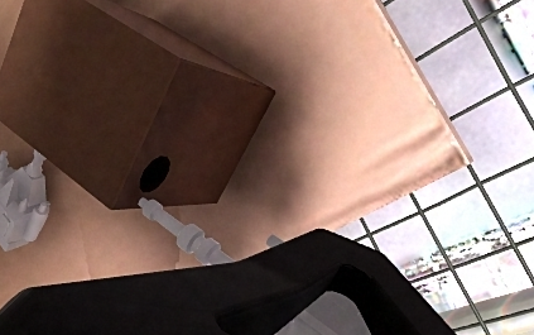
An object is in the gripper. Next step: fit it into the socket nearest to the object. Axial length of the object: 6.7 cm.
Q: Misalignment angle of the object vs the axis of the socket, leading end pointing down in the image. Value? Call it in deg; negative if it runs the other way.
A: 1
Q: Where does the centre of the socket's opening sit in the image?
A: (155,174)
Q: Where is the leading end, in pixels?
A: (141,201)
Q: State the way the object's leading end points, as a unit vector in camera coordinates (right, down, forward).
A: [-0.74, -0.54, 0.40]
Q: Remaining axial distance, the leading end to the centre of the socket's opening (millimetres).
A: 1.6 mm
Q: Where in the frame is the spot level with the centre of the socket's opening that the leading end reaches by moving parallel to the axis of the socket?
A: (136,198)
